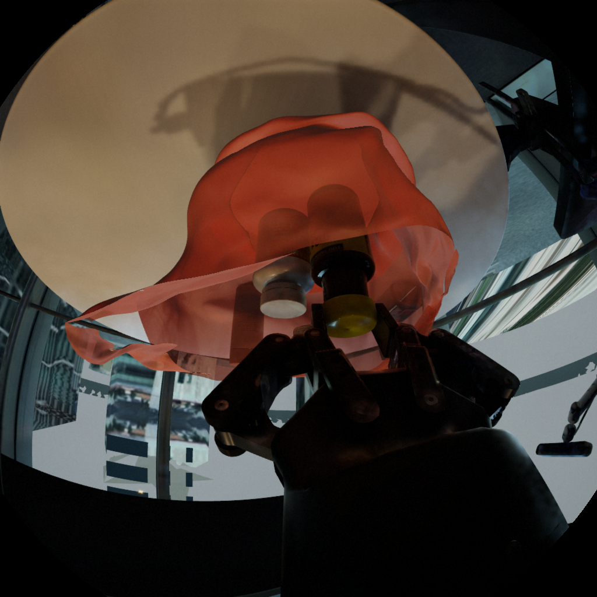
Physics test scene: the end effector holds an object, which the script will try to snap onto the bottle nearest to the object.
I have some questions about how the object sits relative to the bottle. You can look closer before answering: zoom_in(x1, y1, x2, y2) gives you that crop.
zoom_in(300, 270, 400, 370)
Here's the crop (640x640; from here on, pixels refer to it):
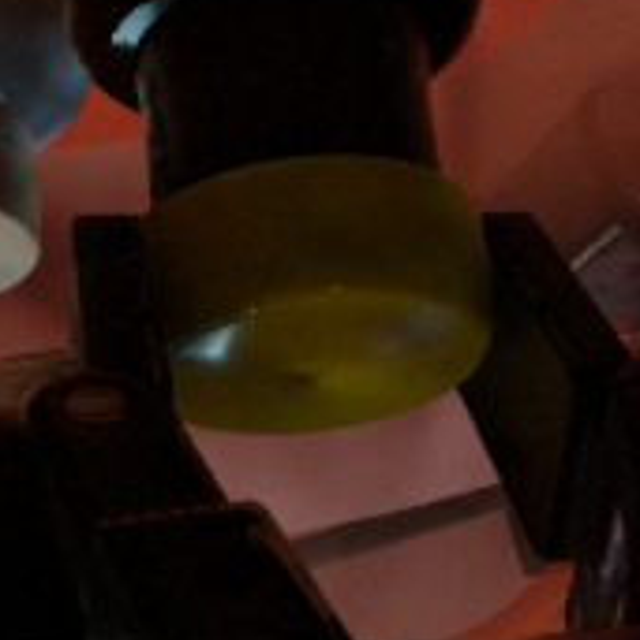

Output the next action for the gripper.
Swing the object's rear end 3.8° away from the camera, pivoting on its leading end. Then push it straight on.

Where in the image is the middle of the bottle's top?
[299, 216]

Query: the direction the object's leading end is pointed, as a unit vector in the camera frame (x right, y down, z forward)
[-0.02, -0.86, 0.51]

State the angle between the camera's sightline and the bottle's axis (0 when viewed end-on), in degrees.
65.3°

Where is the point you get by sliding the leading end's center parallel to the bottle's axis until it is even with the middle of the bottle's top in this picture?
[296, 216]
